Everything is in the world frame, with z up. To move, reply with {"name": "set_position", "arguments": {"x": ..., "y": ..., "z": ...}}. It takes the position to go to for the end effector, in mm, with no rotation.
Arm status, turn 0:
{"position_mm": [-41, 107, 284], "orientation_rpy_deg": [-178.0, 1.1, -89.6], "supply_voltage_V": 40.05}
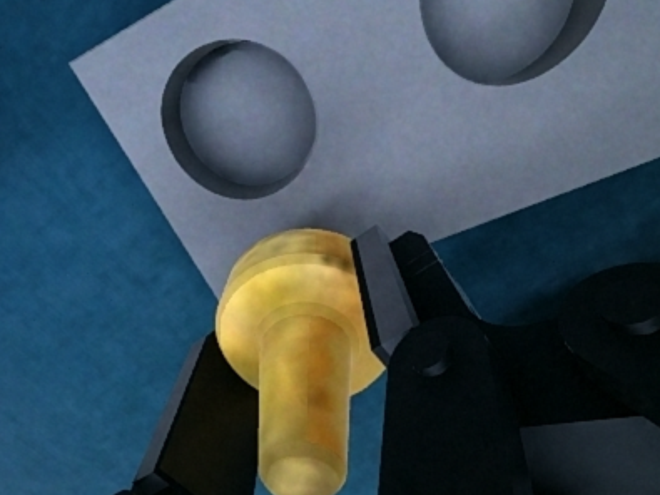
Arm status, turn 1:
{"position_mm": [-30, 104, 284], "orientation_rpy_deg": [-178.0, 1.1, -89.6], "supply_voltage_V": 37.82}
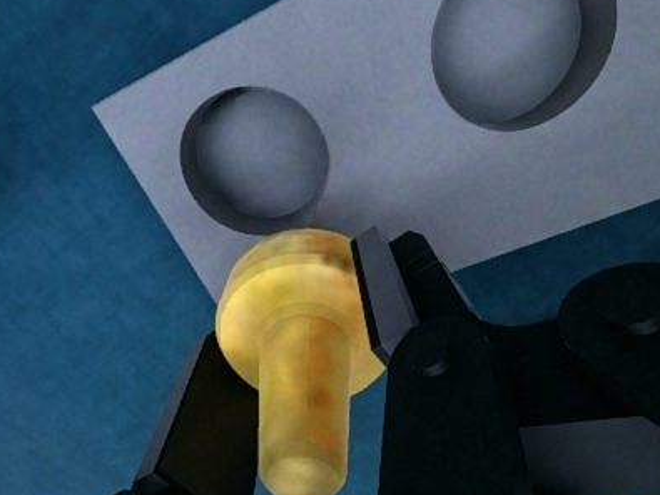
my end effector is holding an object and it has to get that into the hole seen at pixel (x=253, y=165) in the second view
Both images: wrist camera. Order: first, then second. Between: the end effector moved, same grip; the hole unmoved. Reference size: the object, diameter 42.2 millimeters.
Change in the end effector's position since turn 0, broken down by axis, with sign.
[11, -3, 0]
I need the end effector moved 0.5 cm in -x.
{"name": "set_position", "arguments": {"x": -35, "y": 104, "z": 284}}
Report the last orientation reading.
[-178.0, 1.1, -89.6]
